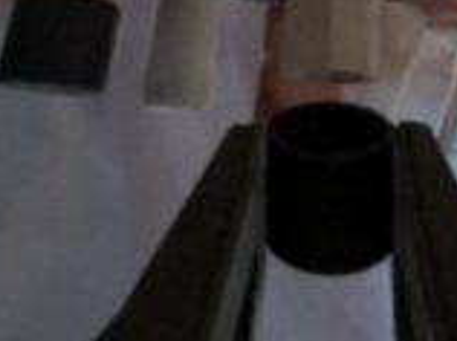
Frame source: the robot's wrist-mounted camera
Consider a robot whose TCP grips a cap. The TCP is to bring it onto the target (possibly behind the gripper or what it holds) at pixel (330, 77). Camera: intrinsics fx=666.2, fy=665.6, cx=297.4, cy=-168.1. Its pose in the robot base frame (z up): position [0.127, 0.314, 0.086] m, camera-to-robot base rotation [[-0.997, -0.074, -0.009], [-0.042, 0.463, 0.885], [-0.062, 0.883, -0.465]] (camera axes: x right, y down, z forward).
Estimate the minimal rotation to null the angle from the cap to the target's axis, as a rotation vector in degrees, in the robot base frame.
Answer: [28, 4, 0]
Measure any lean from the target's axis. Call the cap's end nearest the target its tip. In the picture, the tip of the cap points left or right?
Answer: left
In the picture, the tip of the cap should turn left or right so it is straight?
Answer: right
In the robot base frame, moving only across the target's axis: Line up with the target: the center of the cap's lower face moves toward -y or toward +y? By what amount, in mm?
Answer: Can't tell exactly from this view: somewhere between 8.0 mm -y and 4.0 mm +y. I'd look again from closer, or from another side.
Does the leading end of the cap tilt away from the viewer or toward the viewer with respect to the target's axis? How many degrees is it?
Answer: Toward, 28 degrees
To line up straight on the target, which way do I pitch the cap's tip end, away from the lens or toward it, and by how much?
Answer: Away from the lens, 28°
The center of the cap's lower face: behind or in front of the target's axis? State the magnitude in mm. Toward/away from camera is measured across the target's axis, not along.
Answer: Hard to tell from this view: somewhere between 4.0 mm in front and 9.0 mm behind. A closer look or another angle would help.
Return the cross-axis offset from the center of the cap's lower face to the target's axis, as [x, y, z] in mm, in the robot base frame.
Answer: [-0.1, 2.3, 0.0]
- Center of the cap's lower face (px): [329, 126]
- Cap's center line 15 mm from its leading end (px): [329, 228]
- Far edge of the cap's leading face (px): [329, 99]
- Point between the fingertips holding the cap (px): [328, 149]
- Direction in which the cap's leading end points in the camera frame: [0.00, -1.00, 0.00]
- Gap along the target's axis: 7.2 mm
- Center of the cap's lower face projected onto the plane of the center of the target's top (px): [331, 75]
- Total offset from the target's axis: 2.3 mm
